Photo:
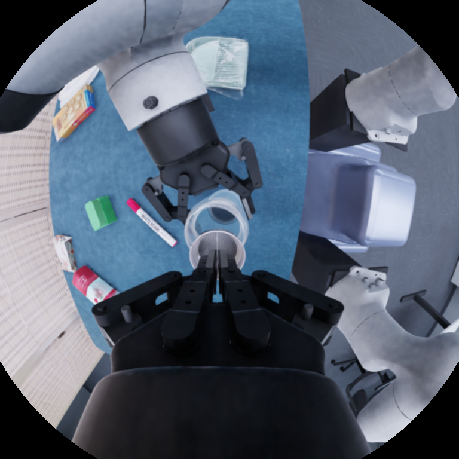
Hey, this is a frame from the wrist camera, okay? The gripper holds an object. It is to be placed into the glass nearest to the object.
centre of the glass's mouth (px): (214, 235)
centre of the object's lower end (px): (217, 250)
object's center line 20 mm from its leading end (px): (217, 260)
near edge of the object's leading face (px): (224, 230)
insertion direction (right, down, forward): [0.04, -0.27, 0.96]
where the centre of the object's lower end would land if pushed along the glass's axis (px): (218, 247)
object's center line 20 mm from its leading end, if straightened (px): (215, 258)
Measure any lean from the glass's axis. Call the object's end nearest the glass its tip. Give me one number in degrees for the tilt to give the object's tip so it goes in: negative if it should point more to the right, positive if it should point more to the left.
-6°
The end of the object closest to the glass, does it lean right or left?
It leans left.
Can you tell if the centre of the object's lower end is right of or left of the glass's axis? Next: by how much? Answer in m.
0.0074 m right
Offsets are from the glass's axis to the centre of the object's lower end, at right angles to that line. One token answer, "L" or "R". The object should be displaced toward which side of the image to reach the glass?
L
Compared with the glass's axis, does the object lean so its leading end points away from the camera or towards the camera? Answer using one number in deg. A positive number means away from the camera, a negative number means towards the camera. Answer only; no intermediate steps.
-2
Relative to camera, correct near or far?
Near
